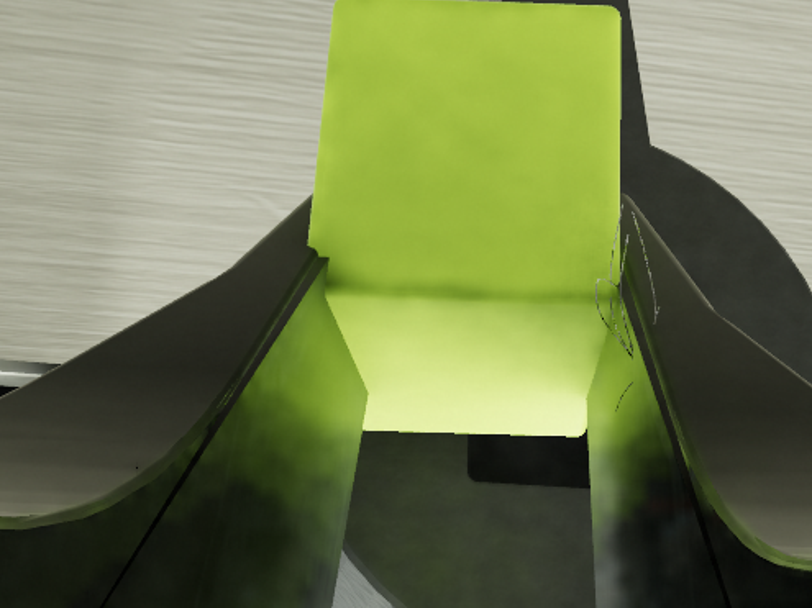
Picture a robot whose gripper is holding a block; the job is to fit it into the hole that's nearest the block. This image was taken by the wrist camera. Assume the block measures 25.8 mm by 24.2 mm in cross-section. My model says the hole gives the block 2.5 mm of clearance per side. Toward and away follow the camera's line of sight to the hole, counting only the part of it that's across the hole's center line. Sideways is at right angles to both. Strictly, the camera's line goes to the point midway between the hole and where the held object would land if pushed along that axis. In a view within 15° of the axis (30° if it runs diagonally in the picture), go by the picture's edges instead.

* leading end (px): (477, 314)
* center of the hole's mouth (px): (578, 369)
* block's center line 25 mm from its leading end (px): (474, 241)
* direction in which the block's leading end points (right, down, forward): [-0.04, 0.48, 0.88]
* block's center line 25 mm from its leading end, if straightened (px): (531, 208)
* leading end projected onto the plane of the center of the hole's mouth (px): (428, 410)
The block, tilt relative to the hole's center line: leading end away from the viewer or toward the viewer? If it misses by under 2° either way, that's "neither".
away
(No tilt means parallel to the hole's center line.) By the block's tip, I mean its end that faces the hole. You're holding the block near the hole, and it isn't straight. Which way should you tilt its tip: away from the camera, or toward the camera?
toward
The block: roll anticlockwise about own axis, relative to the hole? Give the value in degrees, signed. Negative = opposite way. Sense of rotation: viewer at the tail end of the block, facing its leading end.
-1
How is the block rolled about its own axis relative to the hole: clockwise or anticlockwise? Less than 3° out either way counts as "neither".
neither
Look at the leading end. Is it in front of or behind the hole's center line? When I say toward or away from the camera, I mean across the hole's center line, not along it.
in front
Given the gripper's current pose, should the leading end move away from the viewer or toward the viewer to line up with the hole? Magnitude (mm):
15.6 mm away
